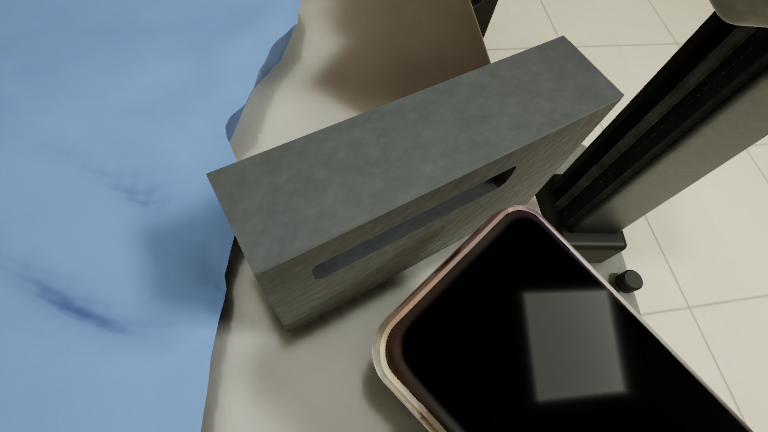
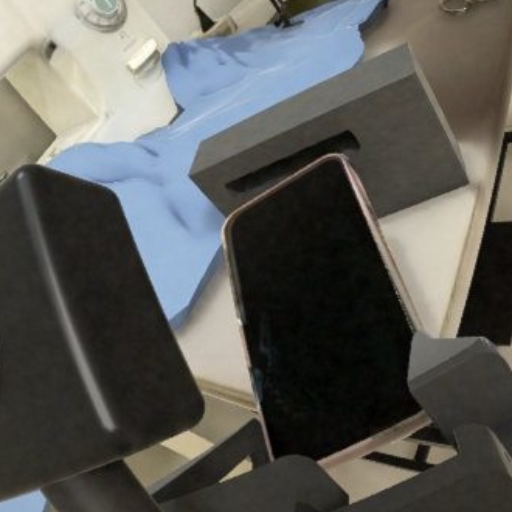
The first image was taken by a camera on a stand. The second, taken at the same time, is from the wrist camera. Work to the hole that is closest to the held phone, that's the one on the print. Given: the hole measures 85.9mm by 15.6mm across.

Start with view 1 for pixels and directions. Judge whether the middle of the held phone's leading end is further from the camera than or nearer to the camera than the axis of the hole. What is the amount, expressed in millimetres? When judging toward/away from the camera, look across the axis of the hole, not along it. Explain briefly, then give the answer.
View 1: leading end at [441, 262], hole at [420, 220]
View 2: leading end at [282, 187], hole at [289, 167]
Let g be the gap along the axis, d the offset away from view 1's camera, and s the offset to the right in view 1
s ≈ -2.1 mm
In view 1 it looks 15.8 mm out along the axis: 0.96 g + 0.28 d = 15.8
In view 2 it looks -2.8 mm across the axis (right is positive): 0.87 d + 0.49 s = -2.8
Solving: g = 17.1 mm, d = -2.0 mm
Final answer: nearer, 2.0 mm
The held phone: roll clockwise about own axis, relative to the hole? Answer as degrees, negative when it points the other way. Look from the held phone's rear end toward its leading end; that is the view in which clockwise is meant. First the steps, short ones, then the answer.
Across its leading end, its midline runs from [373, 329] to [499, 206]
Matched to the hole, that would run from [373, 329] to [499, 206]
So it's rolled about 0°
Final answer: 0
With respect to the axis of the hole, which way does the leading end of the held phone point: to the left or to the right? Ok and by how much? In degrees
left, 10°
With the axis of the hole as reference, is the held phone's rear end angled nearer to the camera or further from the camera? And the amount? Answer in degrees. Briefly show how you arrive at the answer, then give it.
If it were straight, the held phone would be seen about 80° from end-on
It's seen about 93° from end-on
Its rear end leans 93 - 80 = 13° further from the camera, so its leading end points nearer to the camera
Final answer: further, 13°
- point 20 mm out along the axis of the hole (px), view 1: [452, 267]
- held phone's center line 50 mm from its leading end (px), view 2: [301, 254]
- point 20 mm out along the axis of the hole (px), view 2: [286, 191]
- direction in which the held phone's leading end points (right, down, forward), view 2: [-0.26, -0.60, 0.76]
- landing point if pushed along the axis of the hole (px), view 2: [284, 168]
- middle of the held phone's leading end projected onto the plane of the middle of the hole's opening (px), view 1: [415, 222]
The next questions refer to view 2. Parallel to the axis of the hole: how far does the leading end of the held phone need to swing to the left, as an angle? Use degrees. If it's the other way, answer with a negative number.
-15
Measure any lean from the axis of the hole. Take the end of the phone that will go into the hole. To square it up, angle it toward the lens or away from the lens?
Toward the lens
